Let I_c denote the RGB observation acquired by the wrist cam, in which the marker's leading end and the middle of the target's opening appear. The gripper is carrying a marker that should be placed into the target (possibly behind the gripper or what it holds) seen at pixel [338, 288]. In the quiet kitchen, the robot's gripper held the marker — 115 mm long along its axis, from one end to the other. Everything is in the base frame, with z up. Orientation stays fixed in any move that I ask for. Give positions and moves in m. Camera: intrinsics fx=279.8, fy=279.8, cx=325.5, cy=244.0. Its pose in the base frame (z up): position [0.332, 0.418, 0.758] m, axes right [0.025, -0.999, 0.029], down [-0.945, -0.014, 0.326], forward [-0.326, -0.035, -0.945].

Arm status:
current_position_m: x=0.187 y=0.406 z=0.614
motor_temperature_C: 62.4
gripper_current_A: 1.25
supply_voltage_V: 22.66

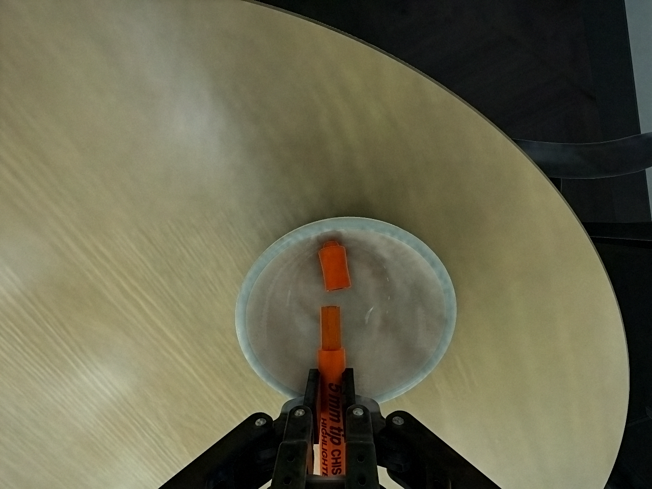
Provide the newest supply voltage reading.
22.66 V
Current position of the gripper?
x=0.187 y=0.406 z=0.614
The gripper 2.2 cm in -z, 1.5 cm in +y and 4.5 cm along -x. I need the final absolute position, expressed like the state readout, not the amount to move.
x=0.142 y=0.421 z=0.592
